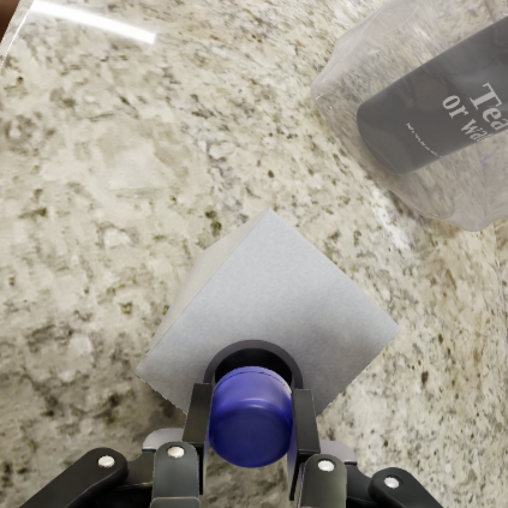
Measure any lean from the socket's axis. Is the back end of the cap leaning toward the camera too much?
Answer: No

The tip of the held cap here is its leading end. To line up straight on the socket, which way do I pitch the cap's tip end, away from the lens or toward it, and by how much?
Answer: Away from the lens, 10°

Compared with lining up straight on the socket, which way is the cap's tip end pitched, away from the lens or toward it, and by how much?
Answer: Toward the lens, 10°

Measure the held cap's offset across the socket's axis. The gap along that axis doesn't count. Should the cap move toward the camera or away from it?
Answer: toward
